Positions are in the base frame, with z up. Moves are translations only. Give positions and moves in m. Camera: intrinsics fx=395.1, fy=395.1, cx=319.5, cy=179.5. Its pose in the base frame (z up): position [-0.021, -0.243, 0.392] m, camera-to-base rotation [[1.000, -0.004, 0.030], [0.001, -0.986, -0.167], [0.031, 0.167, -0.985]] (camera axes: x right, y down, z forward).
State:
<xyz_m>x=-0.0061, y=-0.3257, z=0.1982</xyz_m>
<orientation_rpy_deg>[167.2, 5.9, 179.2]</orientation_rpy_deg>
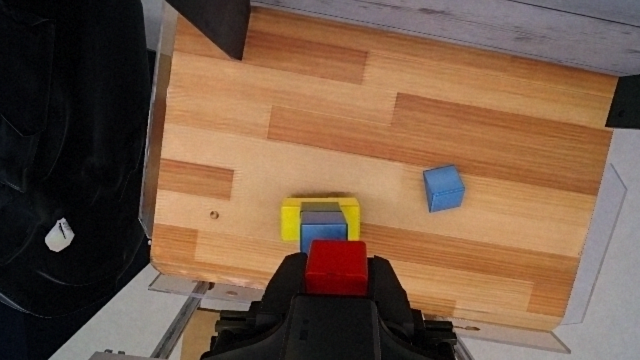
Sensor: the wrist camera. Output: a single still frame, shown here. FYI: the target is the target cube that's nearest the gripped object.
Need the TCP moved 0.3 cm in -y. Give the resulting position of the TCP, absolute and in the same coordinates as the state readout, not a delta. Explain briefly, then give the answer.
Now at x=-0.0061, y=-0.3257, z=0.1982
Move by x=0.0000, y=-0.0030, z=0.0000
x: -0.0061 + 0.0000 = -0.0061
y: -0.3257 - 0.0030 = -0.3287
z: 0.1982 + 0.0000 = 0.1982
Answer: x=-0.0061, y=-0.3287, z=0.1982
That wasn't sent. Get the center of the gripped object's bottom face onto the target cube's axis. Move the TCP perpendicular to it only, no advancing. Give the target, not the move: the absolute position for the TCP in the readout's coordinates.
x=-0.0127, y=-0.3253, z=0.1982
